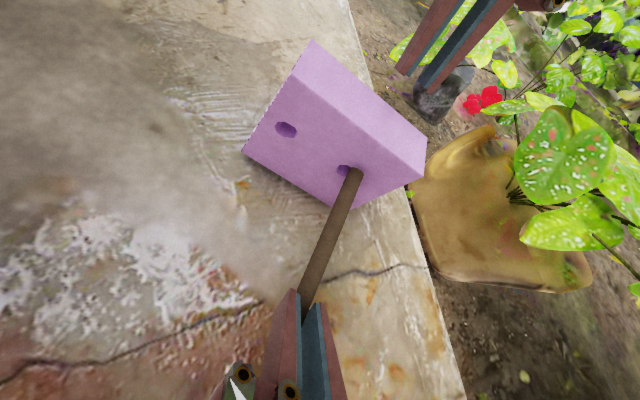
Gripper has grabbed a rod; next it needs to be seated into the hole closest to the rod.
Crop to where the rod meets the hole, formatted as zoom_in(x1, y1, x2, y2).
zoom_in(310, 140, 410, 240)
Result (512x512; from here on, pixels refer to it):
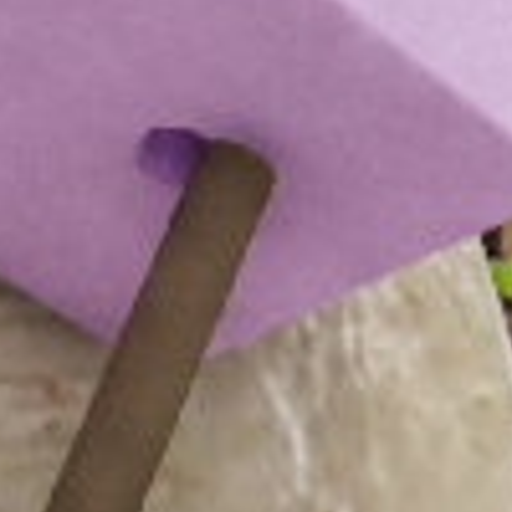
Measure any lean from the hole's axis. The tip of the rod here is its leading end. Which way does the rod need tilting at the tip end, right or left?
Left
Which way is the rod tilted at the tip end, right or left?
Right
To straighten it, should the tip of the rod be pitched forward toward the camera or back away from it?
The tip should be pitched back away from the camera.
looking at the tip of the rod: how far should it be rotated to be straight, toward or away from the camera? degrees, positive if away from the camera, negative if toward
+8°
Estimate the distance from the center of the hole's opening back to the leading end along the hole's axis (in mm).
1.3 mm
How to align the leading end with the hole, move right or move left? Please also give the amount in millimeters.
left, 7.7 mm
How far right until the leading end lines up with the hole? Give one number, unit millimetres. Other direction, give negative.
-7.7
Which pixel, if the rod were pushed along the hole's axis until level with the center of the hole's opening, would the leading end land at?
[240, 155]
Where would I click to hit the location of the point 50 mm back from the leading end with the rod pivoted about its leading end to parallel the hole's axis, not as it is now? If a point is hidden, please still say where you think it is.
[161, 446]
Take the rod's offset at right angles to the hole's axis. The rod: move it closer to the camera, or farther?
Farther
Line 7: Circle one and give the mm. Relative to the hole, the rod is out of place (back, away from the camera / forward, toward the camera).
Forward, toward the camera, 5.1 mm
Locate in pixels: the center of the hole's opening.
[186, 162]
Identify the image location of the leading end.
[238, 162]
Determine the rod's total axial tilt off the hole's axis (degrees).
10°
